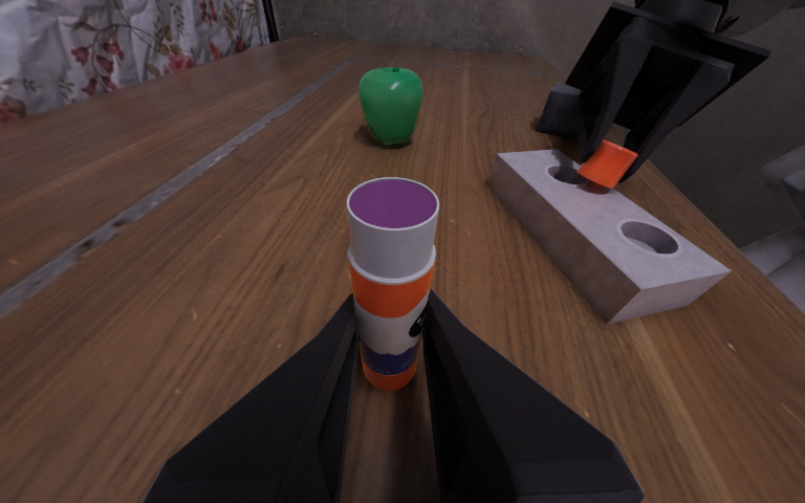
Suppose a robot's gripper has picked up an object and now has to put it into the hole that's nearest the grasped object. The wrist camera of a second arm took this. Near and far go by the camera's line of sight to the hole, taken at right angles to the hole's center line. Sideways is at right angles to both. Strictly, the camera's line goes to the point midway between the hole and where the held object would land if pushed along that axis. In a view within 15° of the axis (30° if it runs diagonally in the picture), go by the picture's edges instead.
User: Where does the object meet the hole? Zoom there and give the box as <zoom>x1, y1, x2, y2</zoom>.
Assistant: <zoom>520, 120, 670, 270</zoom>
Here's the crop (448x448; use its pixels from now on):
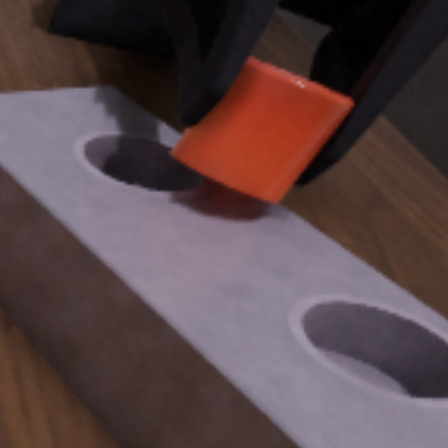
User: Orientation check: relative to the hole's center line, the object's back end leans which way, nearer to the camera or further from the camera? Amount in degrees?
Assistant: further, 16°
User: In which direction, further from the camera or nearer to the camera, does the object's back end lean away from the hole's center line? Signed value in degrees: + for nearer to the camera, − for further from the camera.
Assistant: -16
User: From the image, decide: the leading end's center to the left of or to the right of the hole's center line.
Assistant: right
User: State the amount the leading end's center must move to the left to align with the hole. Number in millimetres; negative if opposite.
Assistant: +18.5
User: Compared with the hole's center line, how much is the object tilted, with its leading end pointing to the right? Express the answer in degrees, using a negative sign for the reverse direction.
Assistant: -8
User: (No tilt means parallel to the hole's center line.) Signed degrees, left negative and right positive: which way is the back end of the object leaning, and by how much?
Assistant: +8°
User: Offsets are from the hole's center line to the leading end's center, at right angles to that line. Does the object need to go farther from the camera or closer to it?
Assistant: Farther from the camera, by 6.5 mm.
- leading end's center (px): x=223, y=176
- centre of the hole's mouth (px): x=142, y=162
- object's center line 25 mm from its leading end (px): x=296, y=78
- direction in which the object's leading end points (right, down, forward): [-0.31, 0.77, 0.55]
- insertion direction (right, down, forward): [-0.05, 0.72, 0.69]
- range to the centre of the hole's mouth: 26.9 cm
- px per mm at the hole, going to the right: 4.1
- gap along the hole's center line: 5.4 mm
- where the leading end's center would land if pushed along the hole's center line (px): x=212, y=195
